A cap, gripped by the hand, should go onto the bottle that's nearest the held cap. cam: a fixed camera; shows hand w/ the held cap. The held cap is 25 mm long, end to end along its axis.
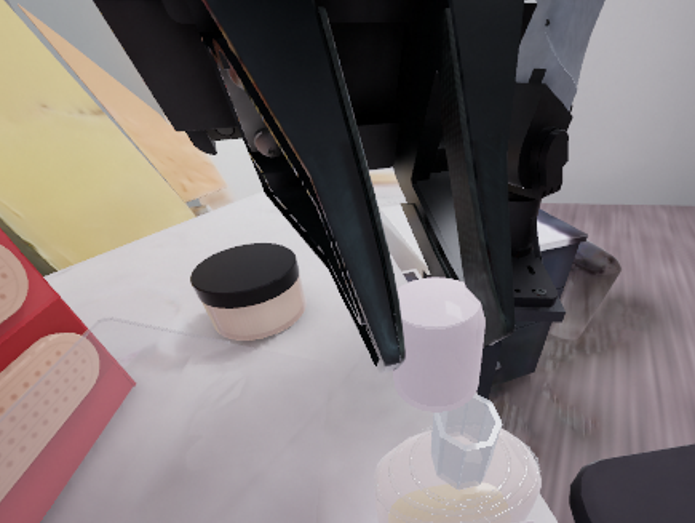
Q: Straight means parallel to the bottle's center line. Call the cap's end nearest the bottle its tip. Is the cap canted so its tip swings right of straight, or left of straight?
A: Right

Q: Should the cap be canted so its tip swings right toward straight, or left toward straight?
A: Left

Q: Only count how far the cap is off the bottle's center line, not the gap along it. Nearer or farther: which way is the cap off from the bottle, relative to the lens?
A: Farther

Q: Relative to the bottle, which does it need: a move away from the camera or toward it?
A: toward

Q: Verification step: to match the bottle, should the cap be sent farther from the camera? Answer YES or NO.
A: NO

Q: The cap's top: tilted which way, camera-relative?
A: Away from the camera.

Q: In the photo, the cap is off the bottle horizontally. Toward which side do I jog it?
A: The right side

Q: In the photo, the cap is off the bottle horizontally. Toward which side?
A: The left side
